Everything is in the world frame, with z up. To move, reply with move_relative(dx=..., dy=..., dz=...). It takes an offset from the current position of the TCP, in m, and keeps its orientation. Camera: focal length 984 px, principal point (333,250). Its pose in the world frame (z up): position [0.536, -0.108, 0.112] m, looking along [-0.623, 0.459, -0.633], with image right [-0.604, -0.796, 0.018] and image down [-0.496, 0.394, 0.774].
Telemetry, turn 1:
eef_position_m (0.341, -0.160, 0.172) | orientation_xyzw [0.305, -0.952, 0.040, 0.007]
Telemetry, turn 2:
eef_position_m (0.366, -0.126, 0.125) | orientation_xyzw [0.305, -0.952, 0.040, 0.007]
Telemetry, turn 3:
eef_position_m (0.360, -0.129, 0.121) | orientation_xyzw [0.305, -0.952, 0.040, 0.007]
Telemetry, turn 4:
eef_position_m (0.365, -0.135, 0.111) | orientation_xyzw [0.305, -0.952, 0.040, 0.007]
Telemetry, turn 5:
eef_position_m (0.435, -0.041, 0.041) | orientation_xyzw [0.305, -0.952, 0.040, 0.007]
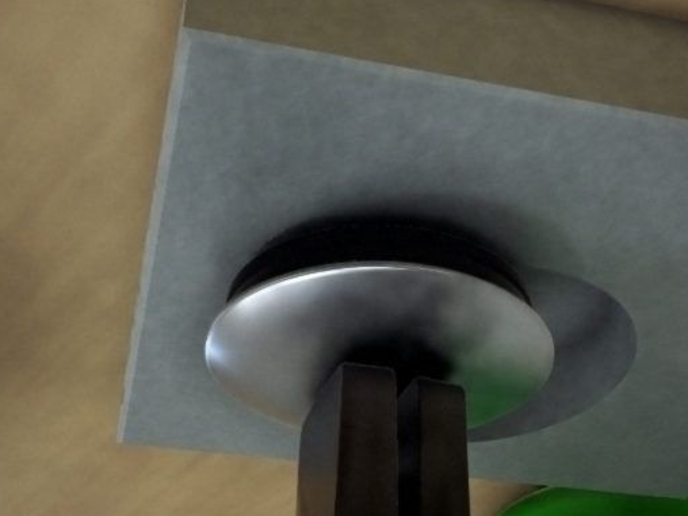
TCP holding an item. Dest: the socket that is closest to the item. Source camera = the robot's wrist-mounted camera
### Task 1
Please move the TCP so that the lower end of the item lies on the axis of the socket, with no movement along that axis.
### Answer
move_relative(dx=-0.025, dy=-0.002, dz=0.000)
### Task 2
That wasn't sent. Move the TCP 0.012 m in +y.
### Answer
move_relative(dx=0.000, dy=0.012, dz=0.000)
